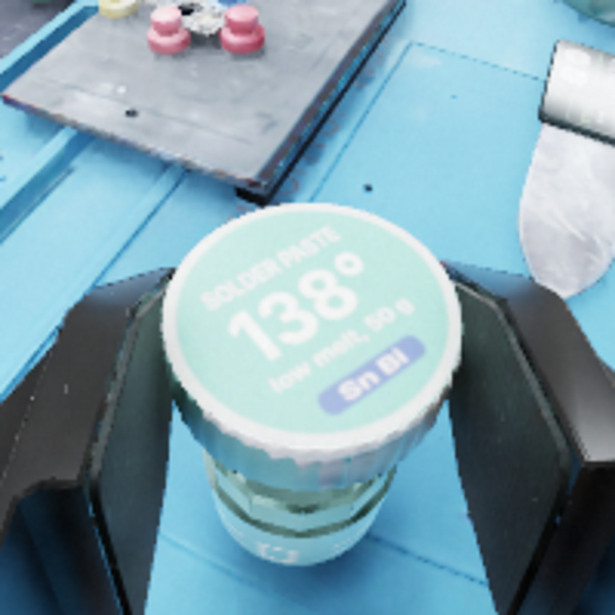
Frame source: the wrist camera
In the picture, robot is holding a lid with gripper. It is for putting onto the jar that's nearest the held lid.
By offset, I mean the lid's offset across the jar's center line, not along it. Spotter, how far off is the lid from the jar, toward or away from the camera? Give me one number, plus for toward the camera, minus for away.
+2.5 mm
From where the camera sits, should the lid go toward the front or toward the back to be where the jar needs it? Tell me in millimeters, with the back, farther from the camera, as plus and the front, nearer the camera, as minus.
+2.5 mm
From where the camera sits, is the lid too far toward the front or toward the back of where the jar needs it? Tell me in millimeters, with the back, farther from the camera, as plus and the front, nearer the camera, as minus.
-2.5 mm
